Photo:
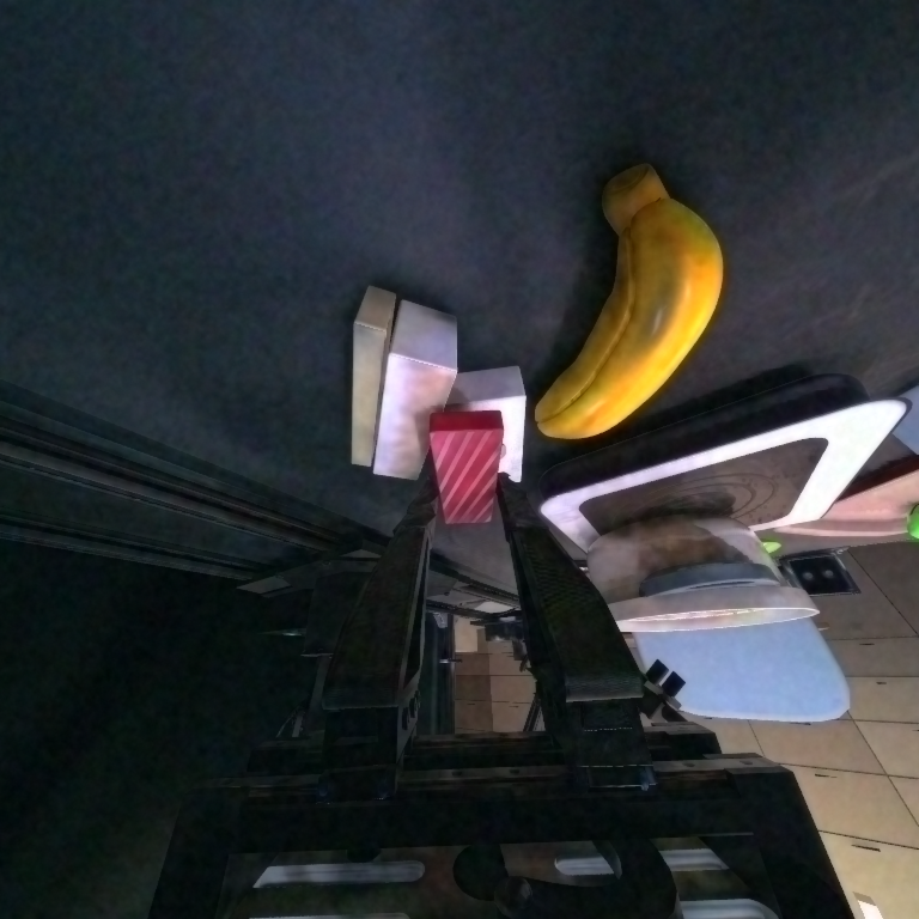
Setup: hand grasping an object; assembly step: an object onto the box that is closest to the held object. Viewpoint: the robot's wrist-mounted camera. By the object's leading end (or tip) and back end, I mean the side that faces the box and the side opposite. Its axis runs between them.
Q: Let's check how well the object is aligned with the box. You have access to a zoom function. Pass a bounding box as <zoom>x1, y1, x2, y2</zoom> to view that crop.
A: <zoom>370, 390, 510, 530</zoom>
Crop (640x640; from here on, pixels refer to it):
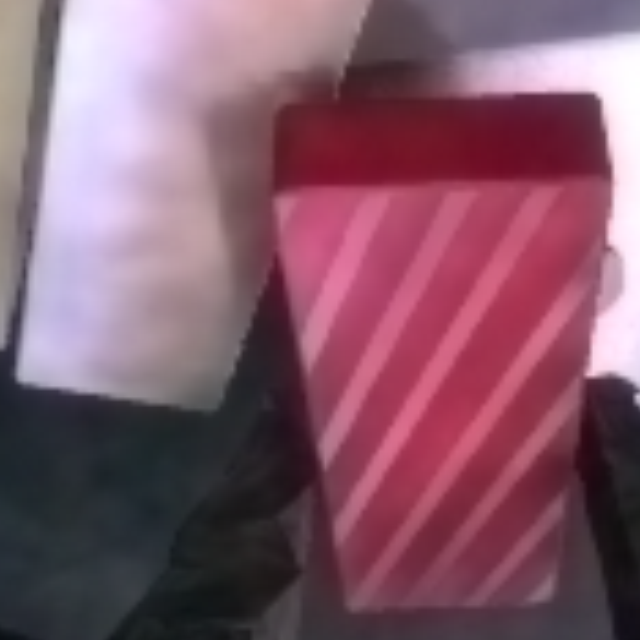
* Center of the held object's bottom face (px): [442, 368]
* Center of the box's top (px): [541, 286]
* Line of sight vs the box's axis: 53°
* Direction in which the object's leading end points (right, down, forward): [-0.03, -0.81, 0.58]
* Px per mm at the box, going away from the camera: 5.4
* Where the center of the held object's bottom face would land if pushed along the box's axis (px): [437, 231]
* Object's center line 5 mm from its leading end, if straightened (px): [444, 411]
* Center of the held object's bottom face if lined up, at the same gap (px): [553, 419]
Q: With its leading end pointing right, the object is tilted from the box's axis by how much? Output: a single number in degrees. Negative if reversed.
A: -1
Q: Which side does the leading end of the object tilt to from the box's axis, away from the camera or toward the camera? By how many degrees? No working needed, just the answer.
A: Toward, 1°
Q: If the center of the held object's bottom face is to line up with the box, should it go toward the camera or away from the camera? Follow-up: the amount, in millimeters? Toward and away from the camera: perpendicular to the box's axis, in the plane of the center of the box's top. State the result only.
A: Away, 11.0 mm
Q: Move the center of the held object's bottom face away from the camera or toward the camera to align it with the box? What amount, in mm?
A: Away, 11.0 mm
